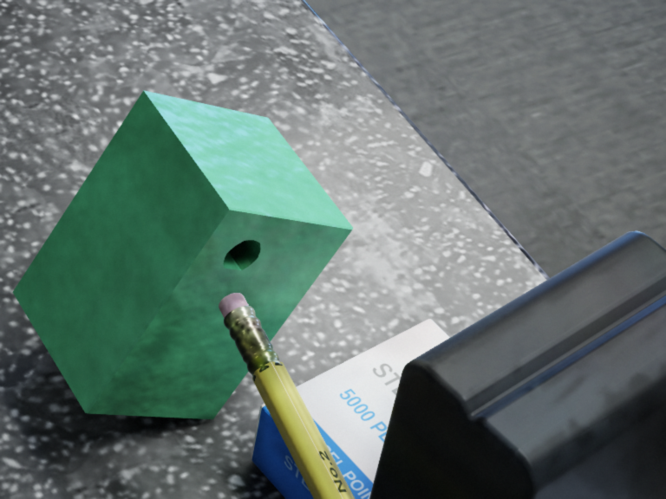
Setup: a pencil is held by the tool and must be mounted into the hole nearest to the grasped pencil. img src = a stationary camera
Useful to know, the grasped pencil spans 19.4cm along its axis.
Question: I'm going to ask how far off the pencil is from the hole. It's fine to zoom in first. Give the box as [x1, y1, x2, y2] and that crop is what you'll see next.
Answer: [110, 220, 330, 440]
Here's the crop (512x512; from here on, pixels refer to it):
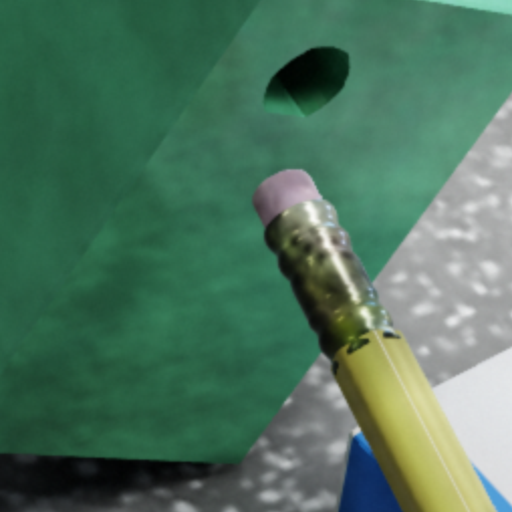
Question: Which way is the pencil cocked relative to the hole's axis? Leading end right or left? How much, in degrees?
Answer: 6 deg right
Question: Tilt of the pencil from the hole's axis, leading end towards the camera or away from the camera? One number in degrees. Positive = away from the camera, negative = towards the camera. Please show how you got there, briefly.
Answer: If it were straight, the pencil would be seen about 56° from end-on
It's seen about 63° from end-on
Its rear end leans 63 - 56 = 7° away from the camera, so its leading end points towards the camera
Answer: -7
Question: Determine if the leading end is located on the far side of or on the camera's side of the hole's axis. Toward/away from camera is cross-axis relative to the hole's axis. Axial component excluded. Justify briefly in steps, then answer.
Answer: Leading end at [278, 185], hole at [306, 84]
Gap along the axis ≈ 7.2 mm
Pushed straight in, it lands at [243, 135]
Its miss has a component of 5.5 px away from the camera
Scale that way ≈ 5.9 px/mm
Offset = 5.5 / 5.9 = 0.9 mm
Answer: Far side
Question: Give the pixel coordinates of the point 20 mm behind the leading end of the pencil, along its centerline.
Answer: [365, 351]
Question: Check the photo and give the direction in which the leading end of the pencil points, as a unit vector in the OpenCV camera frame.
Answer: [-0.44, -0.77, 0.46]
